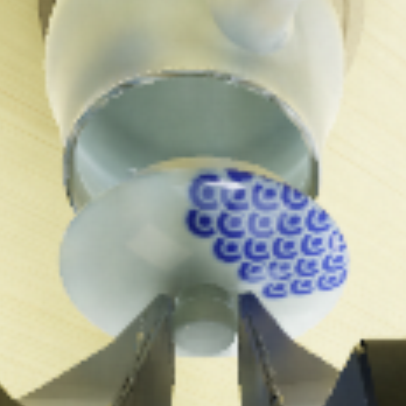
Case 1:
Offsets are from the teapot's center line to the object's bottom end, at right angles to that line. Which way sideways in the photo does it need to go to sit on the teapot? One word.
left
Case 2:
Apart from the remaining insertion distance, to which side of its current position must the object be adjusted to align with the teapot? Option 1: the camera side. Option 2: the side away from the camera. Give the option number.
1
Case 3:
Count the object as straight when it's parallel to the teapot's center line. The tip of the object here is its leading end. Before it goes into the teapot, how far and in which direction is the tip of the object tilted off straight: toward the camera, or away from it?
5° toward the camera
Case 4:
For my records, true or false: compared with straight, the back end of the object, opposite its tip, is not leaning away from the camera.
False
